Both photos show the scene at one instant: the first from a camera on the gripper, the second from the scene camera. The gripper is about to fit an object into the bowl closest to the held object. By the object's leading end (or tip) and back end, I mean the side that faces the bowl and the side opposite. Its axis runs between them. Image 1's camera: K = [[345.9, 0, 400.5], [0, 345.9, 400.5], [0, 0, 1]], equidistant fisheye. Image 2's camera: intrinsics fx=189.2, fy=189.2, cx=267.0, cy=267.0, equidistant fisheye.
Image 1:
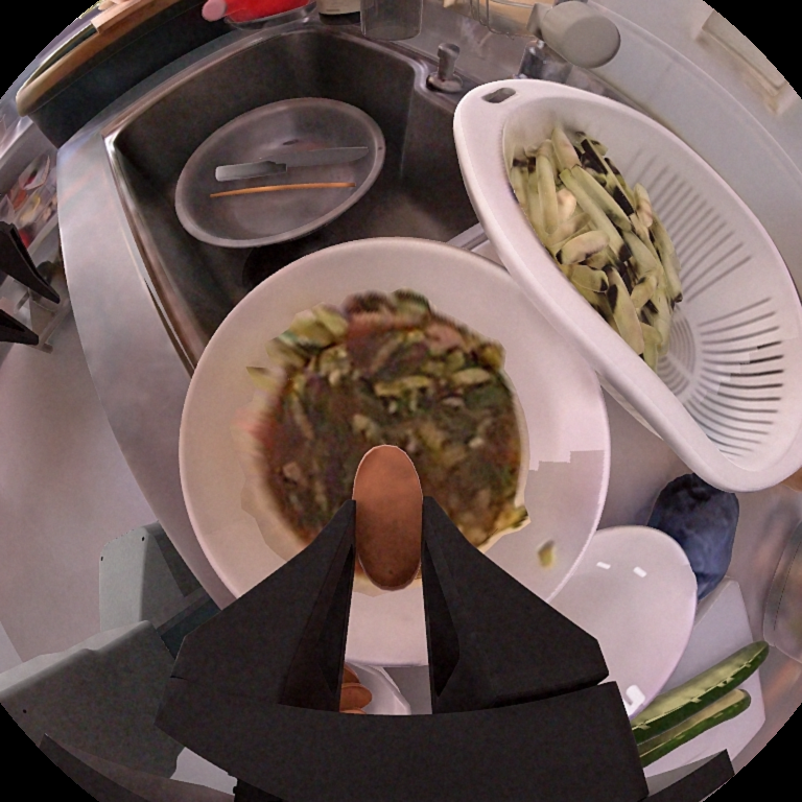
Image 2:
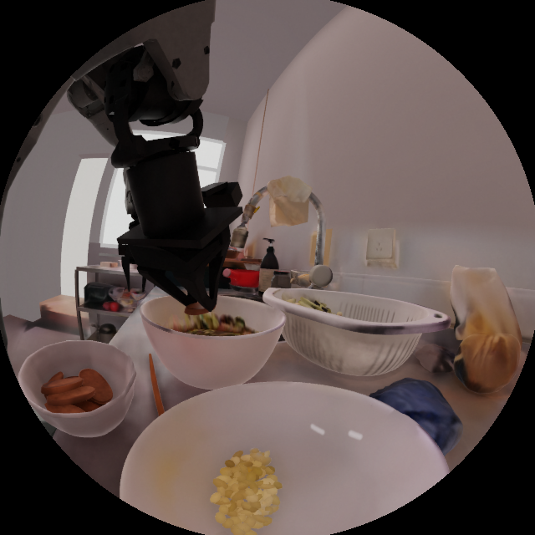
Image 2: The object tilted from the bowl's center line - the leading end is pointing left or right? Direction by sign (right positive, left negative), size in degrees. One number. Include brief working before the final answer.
Leading end at [200, 310]
10 mm back along its center line: [201, 301]
If it were straight, that would be at [200, 301]
The difference has a component of 0.0 px right
At about 0.89 px/mm, that's 0.0 / 0.89 = 0.0 mm
Its back end leans asin(0.0 / 10) = 0° that way
=> 0

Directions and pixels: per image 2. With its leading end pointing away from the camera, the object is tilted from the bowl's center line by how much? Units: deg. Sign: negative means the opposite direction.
-1

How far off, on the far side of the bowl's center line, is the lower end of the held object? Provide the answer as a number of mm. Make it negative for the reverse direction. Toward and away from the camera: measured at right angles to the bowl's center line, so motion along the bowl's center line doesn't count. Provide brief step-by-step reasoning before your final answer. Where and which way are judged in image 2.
Leading end at [200, 310], bowl at [213, 308]
Gap along the axis ≈ 3.1 mm
Pushed straight in, it lands at [200, 312]
Its miss has a component of 4.5 px toward the camera
Scale that way ≈ 0.22 px/mm
Offset = 4.5 / 0.22 = 20.5 mm
=> -20.5

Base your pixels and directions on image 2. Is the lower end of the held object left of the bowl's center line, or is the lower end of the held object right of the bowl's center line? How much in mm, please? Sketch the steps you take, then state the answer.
Leading end at [200, 310], bowl at [213, 308]
Gap along the axis ≈ 3.1 mm
Pushed straight in, it lands at [200, 312]
Its miss has a component of 12.3 px left
Scale that way ≈ 0.84 px/mm
Offset = 12.3 / 0.84 = 14.6 mm
=> left, 14.6 mm

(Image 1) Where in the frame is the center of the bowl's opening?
[394, 453]

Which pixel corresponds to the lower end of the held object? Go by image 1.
[389, 523]

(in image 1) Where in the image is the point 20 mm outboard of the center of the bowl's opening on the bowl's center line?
[395, 453]

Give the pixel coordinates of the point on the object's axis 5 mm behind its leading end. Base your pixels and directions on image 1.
[388, 526]

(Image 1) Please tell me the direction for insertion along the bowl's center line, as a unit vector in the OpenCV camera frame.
[-0.02, 0.15, 0.99]

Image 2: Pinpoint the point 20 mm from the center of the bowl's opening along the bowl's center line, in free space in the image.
[213, 292]

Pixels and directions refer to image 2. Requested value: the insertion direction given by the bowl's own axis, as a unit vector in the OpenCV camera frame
[-0.09, 1.00, 0.02]

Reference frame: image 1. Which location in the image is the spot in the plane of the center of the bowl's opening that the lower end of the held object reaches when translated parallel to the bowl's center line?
[389, 521]

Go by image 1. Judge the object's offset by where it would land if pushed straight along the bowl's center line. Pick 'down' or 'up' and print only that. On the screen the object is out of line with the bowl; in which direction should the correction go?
up

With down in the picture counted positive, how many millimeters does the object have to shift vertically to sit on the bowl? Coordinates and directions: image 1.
-24.8 mm
